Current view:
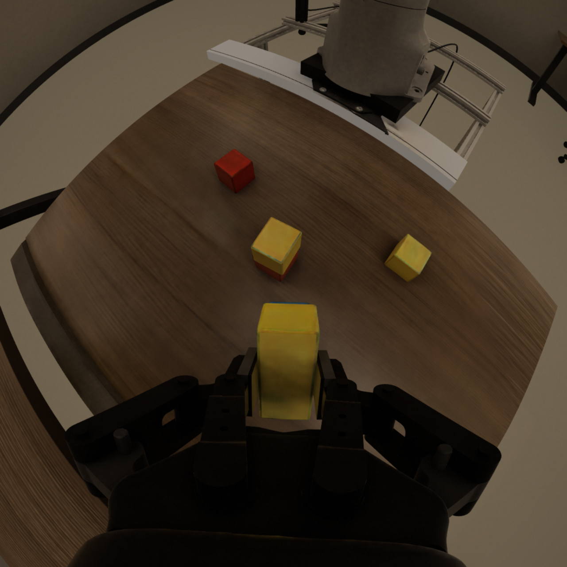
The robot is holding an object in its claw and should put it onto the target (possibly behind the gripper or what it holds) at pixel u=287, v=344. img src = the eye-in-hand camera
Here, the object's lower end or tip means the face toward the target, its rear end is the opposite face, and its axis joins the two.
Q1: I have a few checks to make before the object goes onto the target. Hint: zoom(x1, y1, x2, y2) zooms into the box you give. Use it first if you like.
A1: zoom(180, 280, 350, 450)
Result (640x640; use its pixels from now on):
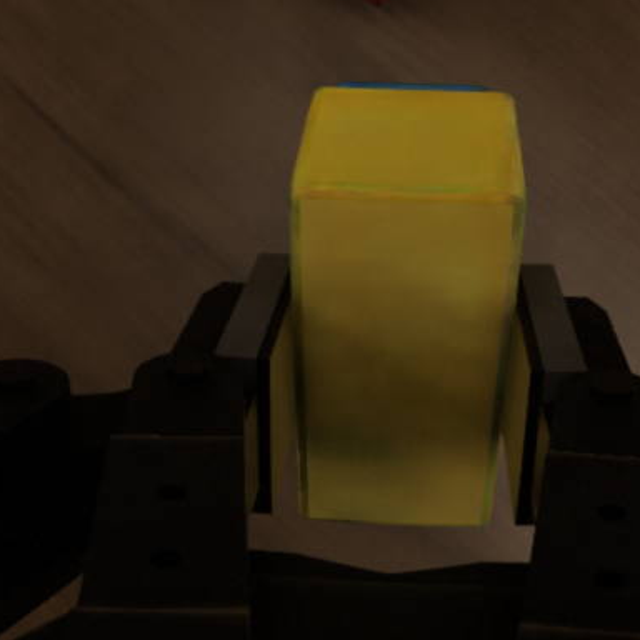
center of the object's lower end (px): (406, 262)
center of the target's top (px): (406, 242)
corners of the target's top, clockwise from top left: (331, 80), (490, 84), (483, 406), (319, 401)
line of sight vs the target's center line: 3°
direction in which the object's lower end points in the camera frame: [0.04, -0.36, 0.93]

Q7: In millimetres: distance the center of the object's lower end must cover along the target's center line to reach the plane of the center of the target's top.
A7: Can't tell exactly when looking along the axis: about 10 to 30 mm. A side view would settle it.
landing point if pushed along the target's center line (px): (406, 266)

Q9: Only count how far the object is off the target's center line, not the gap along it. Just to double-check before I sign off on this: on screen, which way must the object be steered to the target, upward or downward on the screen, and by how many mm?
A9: Upward, 4 mm

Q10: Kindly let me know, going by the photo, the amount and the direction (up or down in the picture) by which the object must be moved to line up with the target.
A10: Up, 4 mm

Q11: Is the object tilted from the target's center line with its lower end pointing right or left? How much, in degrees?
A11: 2° right

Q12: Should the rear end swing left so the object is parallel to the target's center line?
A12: no

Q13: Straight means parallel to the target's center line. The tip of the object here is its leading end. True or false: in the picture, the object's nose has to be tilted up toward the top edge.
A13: False

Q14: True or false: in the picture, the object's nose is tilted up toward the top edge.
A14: True

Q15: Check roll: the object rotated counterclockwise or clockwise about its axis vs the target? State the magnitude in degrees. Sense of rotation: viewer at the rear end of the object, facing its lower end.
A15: 1° clockwise

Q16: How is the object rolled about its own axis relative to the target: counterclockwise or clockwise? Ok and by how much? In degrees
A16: 1° clockwise
